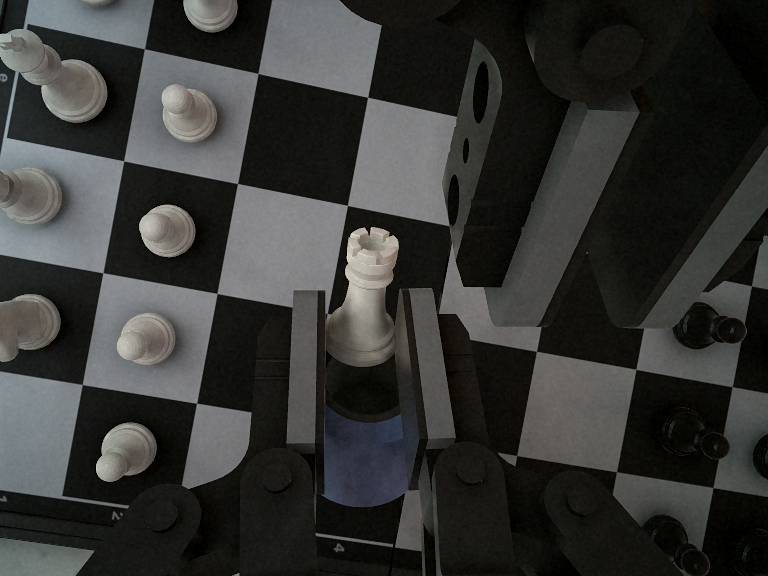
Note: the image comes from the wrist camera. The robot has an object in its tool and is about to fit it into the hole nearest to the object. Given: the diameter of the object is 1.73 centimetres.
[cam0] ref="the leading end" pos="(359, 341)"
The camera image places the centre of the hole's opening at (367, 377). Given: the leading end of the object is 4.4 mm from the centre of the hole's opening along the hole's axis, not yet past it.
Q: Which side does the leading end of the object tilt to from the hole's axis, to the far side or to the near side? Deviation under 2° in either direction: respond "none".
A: Near side
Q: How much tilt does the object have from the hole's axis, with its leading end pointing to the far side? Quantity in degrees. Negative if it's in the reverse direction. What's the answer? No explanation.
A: -9
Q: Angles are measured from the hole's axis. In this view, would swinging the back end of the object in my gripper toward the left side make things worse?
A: No
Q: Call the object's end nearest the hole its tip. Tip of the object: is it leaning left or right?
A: Left.
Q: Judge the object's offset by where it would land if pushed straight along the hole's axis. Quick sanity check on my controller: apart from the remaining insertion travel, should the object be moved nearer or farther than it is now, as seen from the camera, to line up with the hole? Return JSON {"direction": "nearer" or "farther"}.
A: {"direction": "nearer"}
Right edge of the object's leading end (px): (396, 346)
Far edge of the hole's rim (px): (370, 342)
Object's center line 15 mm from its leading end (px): (366, 292)
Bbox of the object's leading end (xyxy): [322, 316, 396, 368]
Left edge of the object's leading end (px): (322, 337)
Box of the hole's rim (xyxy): [325, 342, 410, 414]
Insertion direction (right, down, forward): [-0.07, 0.65, 0.75]
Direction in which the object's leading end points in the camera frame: [-0.12, 0.76, 0.64]
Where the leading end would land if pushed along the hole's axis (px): (358, 352)
